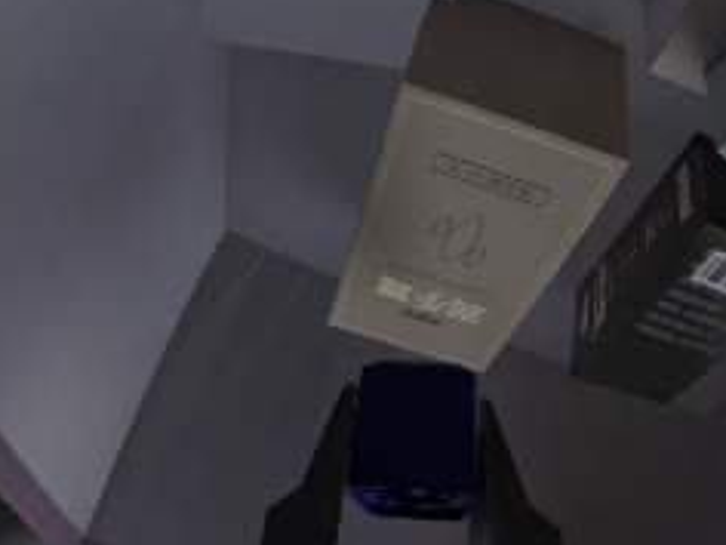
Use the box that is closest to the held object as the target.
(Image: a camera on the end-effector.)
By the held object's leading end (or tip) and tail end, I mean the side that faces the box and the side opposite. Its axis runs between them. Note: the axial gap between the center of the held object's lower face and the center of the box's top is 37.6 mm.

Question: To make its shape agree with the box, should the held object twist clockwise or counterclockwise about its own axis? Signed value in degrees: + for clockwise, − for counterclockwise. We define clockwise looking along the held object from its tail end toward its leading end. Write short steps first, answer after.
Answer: Across its leading end, its midline runs from (367, 390) to (475, 396)
Matched to the box, that would run from (368, 386) to (473, 400)
So it's rolled about 15° counterclockwise
=> 15

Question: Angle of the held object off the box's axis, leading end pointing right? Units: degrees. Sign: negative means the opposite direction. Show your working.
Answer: Leading end at (421, 393)
20 mm back along its center line: (414, 484)
If it were straight, that would be at (402, 477)
The difference has a component of 13.8 px right
At about 4.9 px/mm, that's 13.8 / 4.9 = 2.8 mm
Its tail end leans asin(2.8 / 20) = 8° that way, so its leading end points left
=> -8

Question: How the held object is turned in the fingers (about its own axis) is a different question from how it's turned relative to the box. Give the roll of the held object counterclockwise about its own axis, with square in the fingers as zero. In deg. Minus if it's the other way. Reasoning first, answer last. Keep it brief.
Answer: Across its leading end, its midline runs from (367, 390) to (475, 396)
Square in the fingers, that would run from (367, 388) to (474, 398)
So it's rolled about 7° counterclockwise
=> 7

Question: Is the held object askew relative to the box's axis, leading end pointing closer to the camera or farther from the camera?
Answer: closer

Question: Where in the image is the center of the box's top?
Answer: (451, 260)

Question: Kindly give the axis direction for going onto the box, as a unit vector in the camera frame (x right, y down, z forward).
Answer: [0.20, -0.73, 0.65]

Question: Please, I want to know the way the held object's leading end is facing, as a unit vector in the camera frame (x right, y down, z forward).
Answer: [0.07, -0.87, 0.49]

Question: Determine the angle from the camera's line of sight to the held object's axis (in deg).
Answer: 74

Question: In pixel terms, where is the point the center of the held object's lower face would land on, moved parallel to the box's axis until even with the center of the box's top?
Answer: (450, 260)
